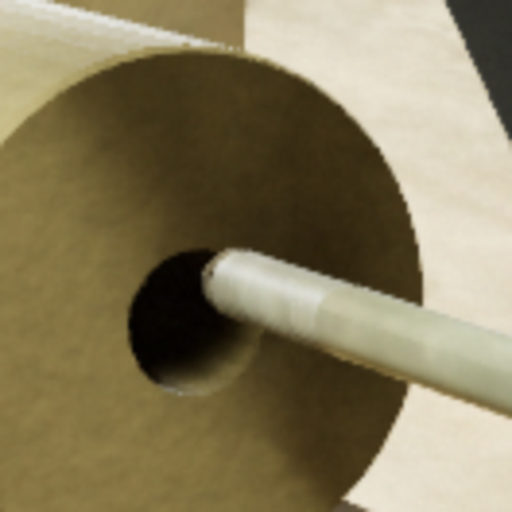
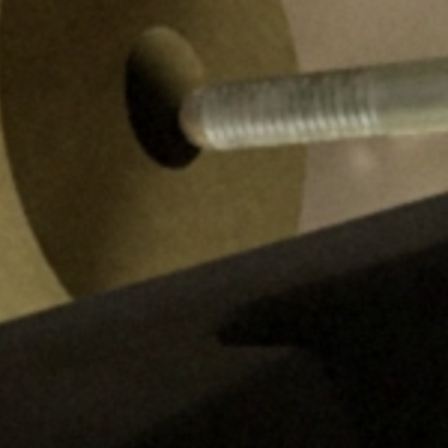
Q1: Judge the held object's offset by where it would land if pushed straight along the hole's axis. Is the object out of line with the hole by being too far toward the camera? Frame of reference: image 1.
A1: Yes
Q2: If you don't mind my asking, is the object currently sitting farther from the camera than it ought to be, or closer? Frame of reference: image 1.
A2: closer
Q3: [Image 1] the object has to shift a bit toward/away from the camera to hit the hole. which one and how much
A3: away, 2 mm
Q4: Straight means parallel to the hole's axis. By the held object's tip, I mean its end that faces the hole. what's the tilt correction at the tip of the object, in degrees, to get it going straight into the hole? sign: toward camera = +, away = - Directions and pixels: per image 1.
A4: +3°
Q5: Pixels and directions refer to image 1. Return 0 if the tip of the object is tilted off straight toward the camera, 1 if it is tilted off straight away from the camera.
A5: 1
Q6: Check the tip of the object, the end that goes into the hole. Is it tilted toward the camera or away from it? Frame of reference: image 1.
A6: Away from it
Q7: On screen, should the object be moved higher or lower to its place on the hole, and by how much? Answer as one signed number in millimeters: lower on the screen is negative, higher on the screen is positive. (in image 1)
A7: -3 mm
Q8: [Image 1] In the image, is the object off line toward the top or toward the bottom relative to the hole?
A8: Toward the top
